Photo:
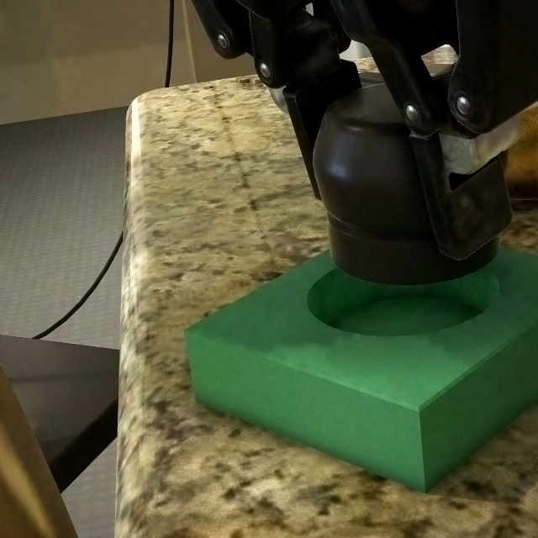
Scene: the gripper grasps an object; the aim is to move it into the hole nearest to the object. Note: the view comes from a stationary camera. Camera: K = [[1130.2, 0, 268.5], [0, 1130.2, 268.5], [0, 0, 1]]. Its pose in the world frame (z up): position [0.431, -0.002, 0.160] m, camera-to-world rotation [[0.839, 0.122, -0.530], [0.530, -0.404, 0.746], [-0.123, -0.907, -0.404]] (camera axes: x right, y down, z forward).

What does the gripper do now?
Move the object 4.5 mm left and 7.2 mm towards the camera. Then push it straight in.
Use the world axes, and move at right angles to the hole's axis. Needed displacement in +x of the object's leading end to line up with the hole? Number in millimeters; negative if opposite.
-0.6
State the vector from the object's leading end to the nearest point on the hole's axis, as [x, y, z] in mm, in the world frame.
[-0.6, -8.5, 0.0]
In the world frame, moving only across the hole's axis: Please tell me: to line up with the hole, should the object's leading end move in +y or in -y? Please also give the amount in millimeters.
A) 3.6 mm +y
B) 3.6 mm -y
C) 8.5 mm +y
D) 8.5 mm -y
D
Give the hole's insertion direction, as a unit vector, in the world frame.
[0.00, 0.00, -1.00]
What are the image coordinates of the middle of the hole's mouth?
(401, 290)
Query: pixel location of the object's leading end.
(414, 249)
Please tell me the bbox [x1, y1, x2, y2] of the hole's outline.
[306, 251, 498, 336]
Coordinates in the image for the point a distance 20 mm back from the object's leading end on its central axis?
(411, 182)
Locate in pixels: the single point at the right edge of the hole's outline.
(499, 283)
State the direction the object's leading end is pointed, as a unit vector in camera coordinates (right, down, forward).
[0.10, 0.90, 0.42]
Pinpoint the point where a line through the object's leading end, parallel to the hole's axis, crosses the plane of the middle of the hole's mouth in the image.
(416, 278)
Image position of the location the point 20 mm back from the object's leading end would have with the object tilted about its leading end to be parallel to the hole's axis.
(409, 182)
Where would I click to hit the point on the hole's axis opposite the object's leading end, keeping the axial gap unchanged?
(399, 260)
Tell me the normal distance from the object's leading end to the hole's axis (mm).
8.5
